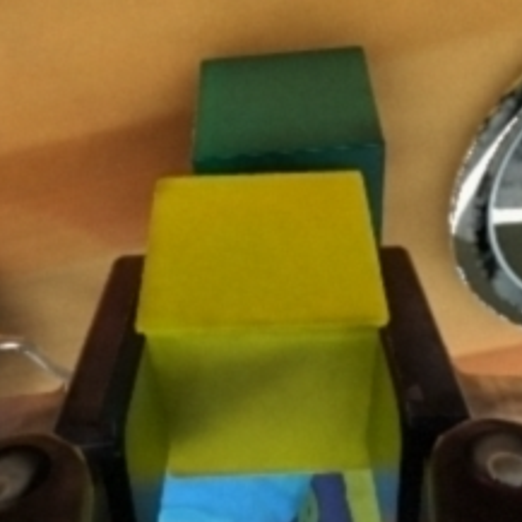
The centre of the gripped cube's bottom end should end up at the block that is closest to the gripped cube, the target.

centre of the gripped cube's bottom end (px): (263, 253)
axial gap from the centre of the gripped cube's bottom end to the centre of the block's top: 7.2 mm
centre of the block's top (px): (293, 224)

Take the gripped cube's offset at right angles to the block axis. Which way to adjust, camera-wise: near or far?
Far.

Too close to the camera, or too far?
Too close.
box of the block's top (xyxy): [188, 141, 388, 294]

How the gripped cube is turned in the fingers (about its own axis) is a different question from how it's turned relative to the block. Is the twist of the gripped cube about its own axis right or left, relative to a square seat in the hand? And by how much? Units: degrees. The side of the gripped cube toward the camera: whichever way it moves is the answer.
0°

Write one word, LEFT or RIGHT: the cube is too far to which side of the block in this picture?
LEFT

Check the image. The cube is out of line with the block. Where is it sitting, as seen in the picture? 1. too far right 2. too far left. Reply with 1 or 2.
2
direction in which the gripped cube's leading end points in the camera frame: [-0.04, -0.68, 0.73]
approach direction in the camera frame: [-0.05, -0.70, 0.72]

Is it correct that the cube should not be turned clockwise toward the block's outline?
Yes

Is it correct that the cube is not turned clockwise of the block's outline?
No

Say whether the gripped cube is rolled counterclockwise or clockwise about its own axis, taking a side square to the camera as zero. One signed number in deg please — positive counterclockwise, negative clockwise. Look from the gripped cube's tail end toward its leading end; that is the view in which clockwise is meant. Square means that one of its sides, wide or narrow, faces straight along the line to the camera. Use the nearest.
1
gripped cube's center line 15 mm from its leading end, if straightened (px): (265, 328)
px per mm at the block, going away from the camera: 4.6
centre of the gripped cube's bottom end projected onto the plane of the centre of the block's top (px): (262, 222)
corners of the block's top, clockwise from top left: (188, 156), (388, 141), (381, 282), (214, 294)
